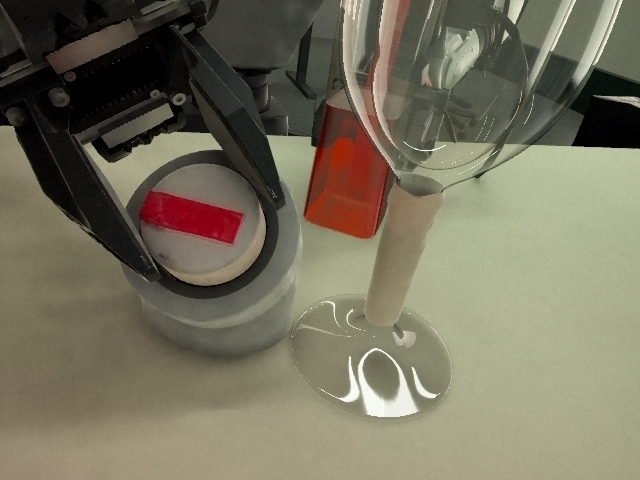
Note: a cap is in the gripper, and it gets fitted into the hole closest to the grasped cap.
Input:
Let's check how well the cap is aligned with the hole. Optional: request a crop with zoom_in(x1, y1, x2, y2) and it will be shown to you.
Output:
zoom_in(110, 90, 360, 340)
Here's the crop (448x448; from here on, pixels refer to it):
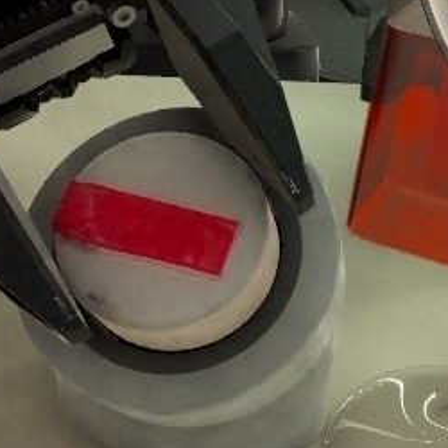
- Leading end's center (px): x=179, y=252
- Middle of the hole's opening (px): x=176, y=250
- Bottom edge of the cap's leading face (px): x=171, y=350
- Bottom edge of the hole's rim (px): x=168, y=354
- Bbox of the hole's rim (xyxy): [72, 155, 281, 353]
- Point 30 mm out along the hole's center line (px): x=131, y=190
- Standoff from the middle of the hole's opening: 3 mm
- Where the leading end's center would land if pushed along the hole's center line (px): x=182, y=257
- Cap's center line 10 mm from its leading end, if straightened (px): x=165, y=234

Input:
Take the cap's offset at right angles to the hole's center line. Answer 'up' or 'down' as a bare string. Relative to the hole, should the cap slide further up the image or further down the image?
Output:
up

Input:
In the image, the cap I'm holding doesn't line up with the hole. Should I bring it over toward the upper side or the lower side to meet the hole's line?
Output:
upper

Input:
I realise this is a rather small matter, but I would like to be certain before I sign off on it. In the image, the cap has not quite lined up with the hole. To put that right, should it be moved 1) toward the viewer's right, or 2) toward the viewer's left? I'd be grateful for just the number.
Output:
2

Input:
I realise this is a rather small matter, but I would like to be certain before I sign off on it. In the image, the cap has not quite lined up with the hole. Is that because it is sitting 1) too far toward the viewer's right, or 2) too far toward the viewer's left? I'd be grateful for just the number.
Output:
1

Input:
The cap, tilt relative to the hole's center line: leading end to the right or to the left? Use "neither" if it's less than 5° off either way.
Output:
neither

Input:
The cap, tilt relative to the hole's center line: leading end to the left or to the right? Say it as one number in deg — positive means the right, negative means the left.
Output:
-1
